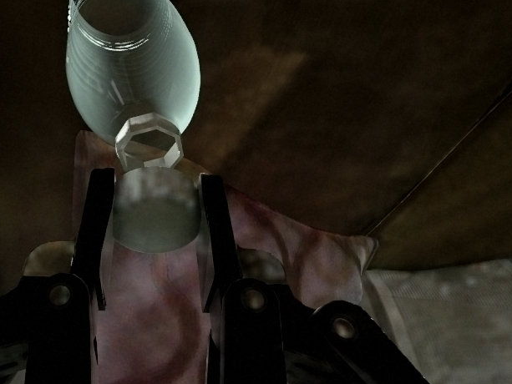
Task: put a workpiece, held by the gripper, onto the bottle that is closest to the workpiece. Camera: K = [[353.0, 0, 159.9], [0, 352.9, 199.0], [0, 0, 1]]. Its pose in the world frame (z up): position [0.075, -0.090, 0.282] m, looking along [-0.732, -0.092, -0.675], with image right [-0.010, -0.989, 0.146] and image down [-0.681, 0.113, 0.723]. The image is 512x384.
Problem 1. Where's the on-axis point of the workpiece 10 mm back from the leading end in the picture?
[154, 223]

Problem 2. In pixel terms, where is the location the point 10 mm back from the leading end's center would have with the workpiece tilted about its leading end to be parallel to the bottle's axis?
[159, 223]

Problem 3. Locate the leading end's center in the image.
[154, 199]

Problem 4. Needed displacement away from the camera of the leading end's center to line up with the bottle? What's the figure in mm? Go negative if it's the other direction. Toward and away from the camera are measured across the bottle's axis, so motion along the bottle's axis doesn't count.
-1.8

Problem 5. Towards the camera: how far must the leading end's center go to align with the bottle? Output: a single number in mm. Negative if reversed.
1.8

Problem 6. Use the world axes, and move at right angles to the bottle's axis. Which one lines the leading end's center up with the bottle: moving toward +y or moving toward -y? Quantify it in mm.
1.6 mm -y

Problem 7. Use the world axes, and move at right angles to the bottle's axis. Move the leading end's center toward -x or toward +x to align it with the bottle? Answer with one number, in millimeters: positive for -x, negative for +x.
-2.0

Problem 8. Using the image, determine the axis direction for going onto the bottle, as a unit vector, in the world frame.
[0.00, 0.00, -1.00]

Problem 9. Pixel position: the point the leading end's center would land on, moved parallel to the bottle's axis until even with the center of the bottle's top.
[147, 158]

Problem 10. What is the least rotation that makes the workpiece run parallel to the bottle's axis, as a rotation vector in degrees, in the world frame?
[8, -1, 0]

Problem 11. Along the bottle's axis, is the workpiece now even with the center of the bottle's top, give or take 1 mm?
No

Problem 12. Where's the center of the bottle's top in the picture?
[151, 154]

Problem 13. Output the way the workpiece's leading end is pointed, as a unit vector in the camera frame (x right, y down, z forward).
[-0.01, -0.73, 0.69]

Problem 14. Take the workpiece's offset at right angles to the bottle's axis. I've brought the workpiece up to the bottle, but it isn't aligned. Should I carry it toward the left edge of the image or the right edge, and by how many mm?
The right edge, 1.8 mm

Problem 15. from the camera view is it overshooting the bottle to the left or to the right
to the left

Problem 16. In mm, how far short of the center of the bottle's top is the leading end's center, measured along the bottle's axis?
20.6 mm
